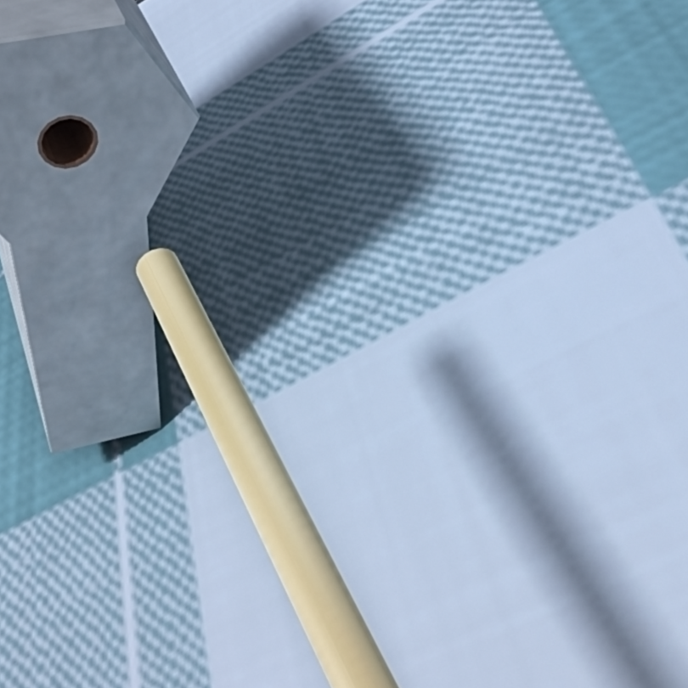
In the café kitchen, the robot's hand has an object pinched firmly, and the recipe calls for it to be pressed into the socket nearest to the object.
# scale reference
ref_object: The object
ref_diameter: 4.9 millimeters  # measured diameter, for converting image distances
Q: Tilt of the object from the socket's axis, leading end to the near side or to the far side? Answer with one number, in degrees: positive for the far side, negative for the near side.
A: -4

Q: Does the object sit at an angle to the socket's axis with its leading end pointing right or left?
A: left

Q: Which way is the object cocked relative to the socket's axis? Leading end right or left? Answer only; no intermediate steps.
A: left

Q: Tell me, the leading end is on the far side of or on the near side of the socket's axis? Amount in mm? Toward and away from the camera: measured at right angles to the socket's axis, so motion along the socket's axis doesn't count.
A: far side, 3 mm

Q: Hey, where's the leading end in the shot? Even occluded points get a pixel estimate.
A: (155,262)

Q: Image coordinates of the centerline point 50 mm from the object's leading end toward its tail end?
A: (334,626)

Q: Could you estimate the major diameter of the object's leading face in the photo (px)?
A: 43 px

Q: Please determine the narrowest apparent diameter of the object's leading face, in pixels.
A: 31 px

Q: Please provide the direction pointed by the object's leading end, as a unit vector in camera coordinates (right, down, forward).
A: [-0.37, -0.64, 0.68]

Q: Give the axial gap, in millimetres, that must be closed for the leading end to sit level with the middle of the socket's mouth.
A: 25 mm

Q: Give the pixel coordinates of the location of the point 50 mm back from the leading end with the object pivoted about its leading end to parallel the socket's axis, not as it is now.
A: (305,614)

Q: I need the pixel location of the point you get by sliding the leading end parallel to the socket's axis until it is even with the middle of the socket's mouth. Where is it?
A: (107,149)
